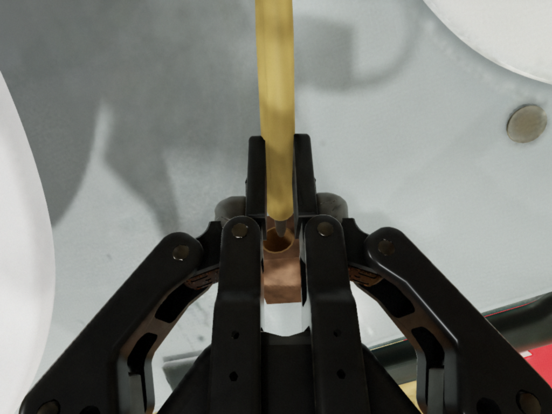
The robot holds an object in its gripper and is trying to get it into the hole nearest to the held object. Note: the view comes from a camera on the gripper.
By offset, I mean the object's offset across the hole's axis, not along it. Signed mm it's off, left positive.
-2.7 mm
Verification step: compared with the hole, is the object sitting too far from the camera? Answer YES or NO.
YES
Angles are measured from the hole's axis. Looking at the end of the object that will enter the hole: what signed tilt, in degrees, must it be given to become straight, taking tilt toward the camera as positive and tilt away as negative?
2°
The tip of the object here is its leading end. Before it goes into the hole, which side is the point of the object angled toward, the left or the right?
It's angled toward the left.
